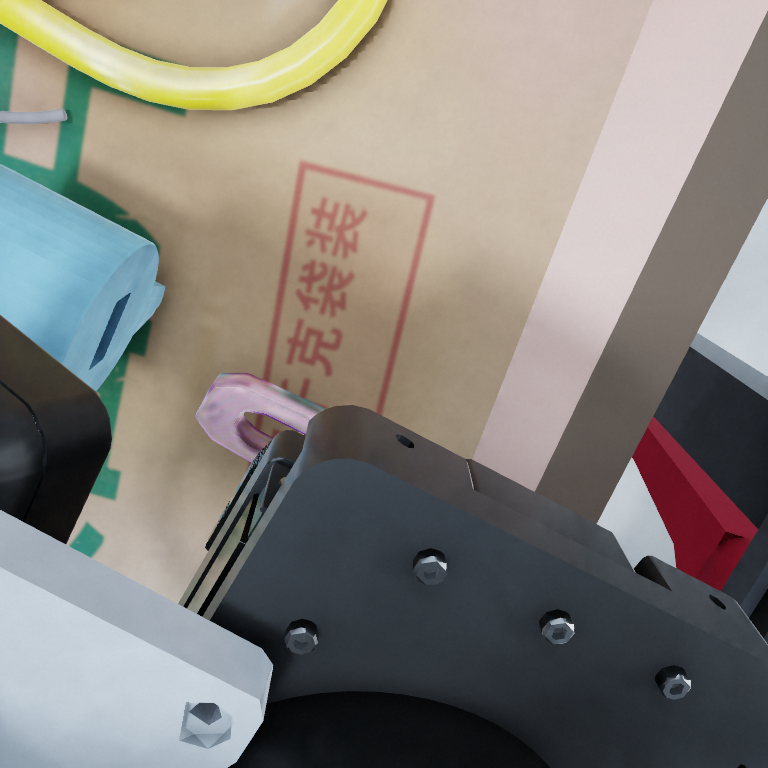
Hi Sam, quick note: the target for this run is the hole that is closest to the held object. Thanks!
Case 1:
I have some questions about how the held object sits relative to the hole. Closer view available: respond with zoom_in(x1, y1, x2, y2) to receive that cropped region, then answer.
zoom_in(50, 190, 400, 540)
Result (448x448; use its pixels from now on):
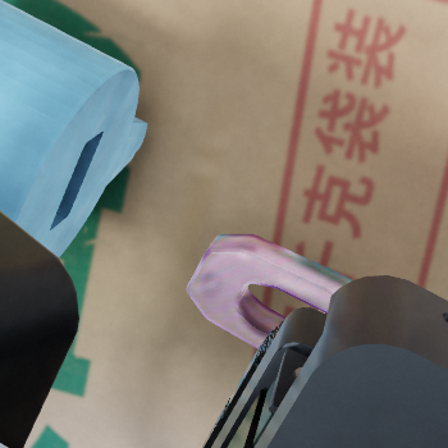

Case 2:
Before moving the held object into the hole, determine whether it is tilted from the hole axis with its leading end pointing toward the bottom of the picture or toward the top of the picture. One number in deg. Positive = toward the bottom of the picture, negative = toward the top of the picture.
-1

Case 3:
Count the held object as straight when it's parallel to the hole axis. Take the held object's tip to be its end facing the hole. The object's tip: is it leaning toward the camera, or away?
toward

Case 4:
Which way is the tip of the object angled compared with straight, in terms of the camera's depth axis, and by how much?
Toward the camera, 2°

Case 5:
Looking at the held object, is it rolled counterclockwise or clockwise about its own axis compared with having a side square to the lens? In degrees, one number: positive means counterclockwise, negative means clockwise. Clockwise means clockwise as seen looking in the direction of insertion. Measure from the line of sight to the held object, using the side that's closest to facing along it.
26

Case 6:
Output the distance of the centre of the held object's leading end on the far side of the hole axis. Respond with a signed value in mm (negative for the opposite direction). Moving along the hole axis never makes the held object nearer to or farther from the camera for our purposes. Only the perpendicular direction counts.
-0.6
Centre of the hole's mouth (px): (76, 180)
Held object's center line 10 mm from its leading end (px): (247, 285)
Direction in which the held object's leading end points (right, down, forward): [-0.87, -0.47, -0.15]
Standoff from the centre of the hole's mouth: 28.0 mm
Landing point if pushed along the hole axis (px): (67, 195)
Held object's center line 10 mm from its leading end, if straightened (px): (247, 284)
